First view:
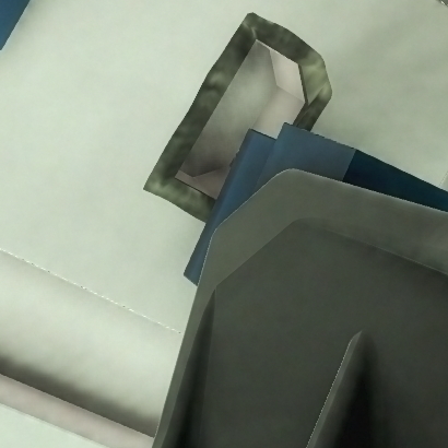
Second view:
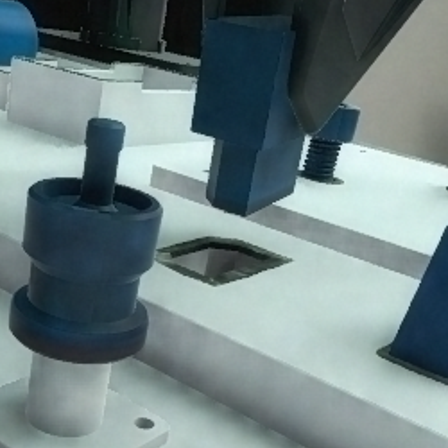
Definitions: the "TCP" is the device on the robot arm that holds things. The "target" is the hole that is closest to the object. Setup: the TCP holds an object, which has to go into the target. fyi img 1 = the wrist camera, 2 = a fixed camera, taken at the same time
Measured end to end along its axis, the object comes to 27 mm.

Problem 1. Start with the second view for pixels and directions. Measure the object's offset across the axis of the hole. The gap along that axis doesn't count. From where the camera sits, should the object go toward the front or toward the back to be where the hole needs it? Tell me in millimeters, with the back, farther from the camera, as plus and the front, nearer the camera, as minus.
-7.7 mm

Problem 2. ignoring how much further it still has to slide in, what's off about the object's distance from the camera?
it's too far

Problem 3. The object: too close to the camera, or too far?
Too far

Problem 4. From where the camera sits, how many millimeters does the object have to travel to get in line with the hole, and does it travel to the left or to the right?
2.6 mm, to the left

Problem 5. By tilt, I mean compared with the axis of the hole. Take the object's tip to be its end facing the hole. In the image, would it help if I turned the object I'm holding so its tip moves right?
No

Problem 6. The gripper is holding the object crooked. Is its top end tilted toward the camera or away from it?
toward

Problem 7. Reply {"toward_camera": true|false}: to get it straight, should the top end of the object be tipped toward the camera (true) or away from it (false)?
{"toward_camera": false}
